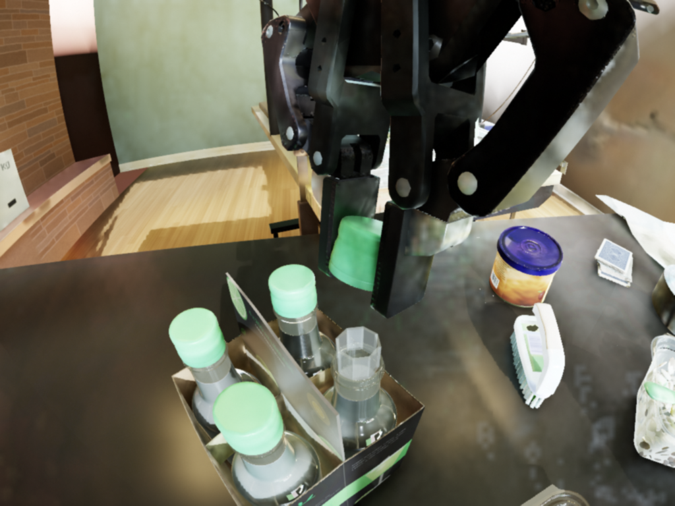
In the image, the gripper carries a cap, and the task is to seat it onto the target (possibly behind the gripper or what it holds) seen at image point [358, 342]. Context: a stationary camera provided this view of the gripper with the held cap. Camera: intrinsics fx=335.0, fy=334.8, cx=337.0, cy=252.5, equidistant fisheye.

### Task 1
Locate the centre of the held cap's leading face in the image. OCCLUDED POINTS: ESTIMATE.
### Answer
(362, 275)
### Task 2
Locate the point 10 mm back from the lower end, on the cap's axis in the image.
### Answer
(370, 249)
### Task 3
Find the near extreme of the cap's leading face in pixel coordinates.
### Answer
(365, 290)
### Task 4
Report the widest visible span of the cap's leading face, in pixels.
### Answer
70
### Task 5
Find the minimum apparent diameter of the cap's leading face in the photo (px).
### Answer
25
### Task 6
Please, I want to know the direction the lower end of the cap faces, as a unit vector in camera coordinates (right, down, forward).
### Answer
[-0.25, 0.91, 0.32]
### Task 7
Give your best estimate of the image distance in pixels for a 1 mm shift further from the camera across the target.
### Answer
1.7
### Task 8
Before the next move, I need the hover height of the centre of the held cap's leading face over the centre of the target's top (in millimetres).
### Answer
38.4
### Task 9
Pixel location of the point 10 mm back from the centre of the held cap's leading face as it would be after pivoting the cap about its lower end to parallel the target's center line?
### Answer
(362, 252)
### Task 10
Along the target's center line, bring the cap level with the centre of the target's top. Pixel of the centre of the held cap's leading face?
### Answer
(360, 344)
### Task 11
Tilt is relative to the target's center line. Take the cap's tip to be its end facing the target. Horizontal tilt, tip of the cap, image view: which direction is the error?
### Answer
Left
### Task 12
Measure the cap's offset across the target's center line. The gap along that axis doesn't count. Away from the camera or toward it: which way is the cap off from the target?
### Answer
toward
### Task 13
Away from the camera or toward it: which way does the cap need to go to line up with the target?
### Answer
away
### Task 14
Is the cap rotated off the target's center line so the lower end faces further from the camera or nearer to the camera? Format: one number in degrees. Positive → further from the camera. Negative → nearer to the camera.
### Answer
-16
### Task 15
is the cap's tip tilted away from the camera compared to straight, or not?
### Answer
no
